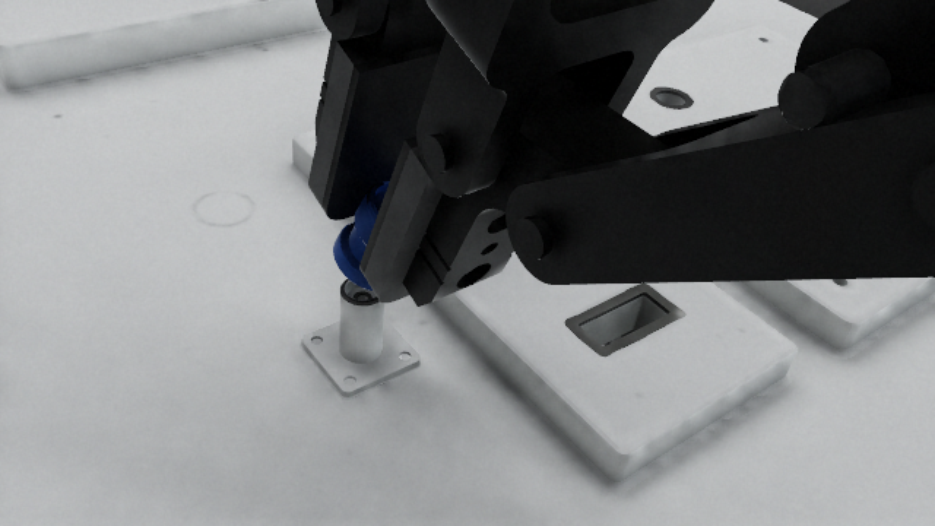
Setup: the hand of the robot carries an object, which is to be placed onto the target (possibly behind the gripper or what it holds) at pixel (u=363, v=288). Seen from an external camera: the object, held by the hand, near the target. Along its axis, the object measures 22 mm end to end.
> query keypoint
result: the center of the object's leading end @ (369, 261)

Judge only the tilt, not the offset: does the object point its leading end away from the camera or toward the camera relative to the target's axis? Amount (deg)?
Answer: 10 degrees away
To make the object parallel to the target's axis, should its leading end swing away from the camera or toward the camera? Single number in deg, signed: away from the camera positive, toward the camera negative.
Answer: -10
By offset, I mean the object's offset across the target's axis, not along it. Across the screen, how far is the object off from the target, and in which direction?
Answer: 0.9 mm to the right
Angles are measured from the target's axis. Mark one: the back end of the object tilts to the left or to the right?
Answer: right
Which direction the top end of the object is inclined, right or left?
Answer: It is inclined to the right.
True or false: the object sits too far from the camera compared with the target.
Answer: True
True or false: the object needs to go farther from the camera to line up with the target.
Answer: False
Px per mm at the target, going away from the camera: 3.6
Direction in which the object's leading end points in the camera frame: [-0.47, 0.60, 0.65]
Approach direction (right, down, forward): [-0.10, 0.77, 0.63]
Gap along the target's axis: 4.1 mm
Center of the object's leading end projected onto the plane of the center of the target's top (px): (368, 278)
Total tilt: 23 degrees
